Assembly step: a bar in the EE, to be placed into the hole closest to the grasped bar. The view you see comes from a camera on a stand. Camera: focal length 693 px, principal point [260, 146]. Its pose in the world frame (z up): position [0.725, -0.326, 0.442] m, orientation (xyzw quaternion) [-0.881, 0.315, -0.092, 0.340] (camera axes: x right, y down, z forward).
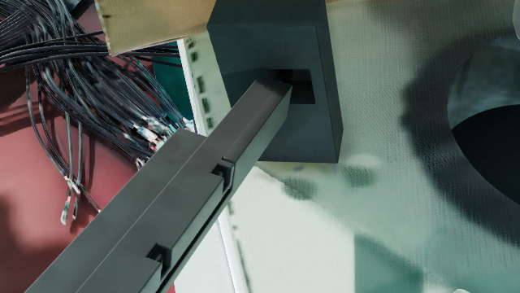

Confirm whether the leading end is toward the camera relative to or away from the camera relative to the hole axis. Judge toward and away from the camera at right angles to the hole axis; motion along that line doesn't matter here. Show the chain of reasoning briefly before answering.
Leading end at [273, 96], hole at [291, 87]
Gap along the axis ≈ 9.1 mm
Pushed straight in, it lands at [278, 78]
Its miss has a component of 5.5 px toward the camera
Scale that way ≈ 2.12 px/mm
Offset = 5.5 / 2.12 = 2.6 mm
Answer: toward
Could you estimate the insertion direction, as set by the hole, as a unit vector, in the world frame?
[0.76, 0.65, 0.00]
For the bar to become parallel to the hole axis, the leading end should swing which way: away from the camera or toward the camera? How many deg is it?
15 deg toward
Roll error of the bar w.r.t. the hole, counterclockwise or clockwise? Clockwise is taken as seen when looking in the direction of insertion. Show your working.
Across its leading end, its midline runs from [257, 91] to [289, 102]
Matched to the hole, that would run from [257, 95] to [289, 98]
So it's rolled about 15° clockwise
Answer: clockwise
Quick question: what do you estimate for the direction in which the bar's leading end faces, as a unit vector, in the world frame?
[0.82, 0.50, -0.30]
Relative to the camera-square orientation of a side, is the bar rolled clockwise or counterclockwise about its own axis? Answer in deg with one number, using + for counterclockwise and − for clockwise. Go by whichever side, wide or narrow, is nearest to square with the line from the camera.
24
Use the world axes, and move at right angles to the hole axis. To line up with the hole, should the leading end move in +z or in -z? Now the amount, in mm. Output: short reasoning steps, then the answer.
Move right ≈ 5.1 mm, along [0.64, -0.74, -0.20]
Move away from the camera ≈ 2.6 mm, along [-0.13, 0.15, -0.98]
z: 5.1 × -0.2 + 2.6 × -0.98 = -3.6 mm
Answer: 3.6 mm -z
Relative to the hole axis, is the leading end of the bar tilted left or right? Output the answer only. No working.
right
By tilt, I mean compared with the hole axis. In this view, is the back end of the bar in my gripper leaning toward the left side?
Yes
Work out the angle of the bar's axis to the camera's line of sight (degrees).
33
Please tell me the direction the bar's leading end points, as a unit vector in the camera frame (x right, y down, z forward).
[0.35, -0.49, 0.80]
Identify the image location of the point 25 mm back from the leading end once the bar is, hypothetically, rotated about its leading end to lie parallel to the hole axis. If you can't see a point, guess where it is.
[258, 154]
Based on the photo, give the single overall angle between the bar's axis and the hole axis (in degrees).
19
